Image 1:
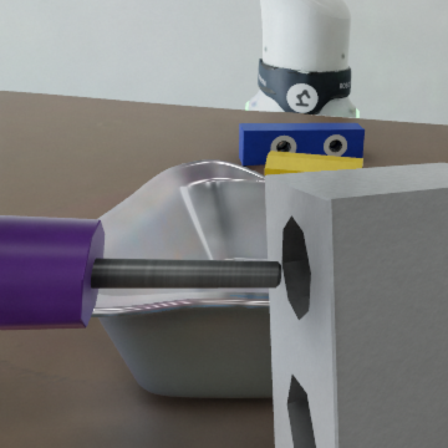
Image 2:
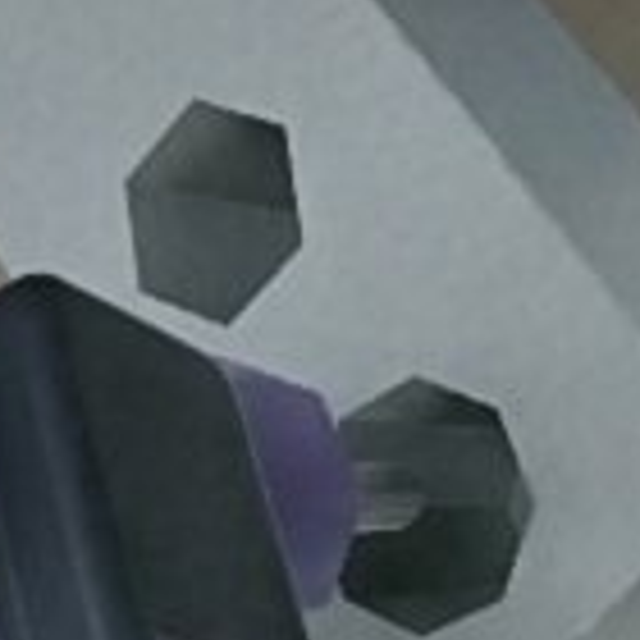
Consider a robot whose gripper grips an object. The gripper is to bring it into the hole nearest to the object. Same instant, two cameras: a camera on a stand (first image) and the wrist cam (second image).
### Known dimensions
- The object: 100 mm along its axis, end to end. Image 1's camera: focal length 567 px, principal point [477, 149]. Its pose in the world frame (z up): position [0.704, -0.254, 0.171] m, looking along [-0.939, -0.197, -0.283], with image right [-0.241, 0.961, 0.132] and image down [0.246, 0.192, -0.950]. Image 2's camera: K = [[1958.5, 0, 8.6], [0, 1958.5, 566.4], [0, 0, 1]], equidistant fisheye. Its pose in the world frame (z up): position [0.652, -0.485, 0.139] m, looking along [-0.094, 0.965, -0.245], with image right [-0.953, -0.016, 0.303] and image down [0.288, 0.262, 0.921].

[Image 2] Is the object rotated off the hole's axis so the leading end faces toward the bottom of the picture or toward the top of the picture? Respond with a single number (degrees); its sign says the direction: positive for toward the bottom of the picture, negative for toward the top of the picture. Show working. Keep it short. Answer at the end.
Leading end at [395, 495]
20 mm back along its center line: [312, 498]
If it were straight, that would be at [268, 496]
The difference has a component of 3.0 px toward the bottom of the picture
At about 12.15 px/mm, that's 3.0 / 12.15 = 0.2 mm
Its tail end leans asin(0.2 / 20) = 1° that way, so its leading end points toward the top of the picture
=> -1
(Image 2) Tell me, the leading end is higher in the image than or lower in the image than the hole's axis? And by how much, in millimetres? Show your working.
Leading end at [395, 495], hole at [419, 506]
Gap along the axis ≈ 3.4 mm
Pushed straight in, it lands at [414, 495]
Its miss has a component of 10.7 px toward the top of the picture
Scale that way ≈ 10.83 px/mm
Offset = 10.7 / 10.83 = 1.0 mm
=> higher, 1.0 mm
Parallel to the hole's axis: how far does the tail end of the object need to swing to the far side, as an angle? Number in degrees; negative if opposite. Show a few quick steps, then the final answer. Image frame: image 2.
If it were straight, the object would be seen about 32° from end-on
It's seen about 20° from end-on
Its tail end leans 32 - 20 = 12° to the near side, so its leading end points to the far side
=> 12
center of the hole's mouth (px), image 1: [295, 267]
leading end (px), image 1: [280, 274]
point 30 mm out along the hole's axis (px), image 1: [145, 291]
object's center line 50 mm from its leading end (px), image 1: [7, 272]
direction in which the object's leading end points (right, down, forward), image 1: [0.90, 0.10, 0.42]
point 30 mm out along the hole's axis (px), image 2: [225, 508]
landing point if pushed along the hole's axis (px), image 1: [295, 272]
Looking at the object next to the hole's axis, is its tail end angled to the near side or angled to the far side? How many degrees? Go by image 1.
far side, 7°
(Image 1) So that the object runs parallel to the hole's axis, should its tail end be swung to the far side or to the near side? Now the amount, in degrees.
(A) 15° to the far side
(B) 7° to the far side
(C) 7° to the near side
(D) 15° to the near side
C
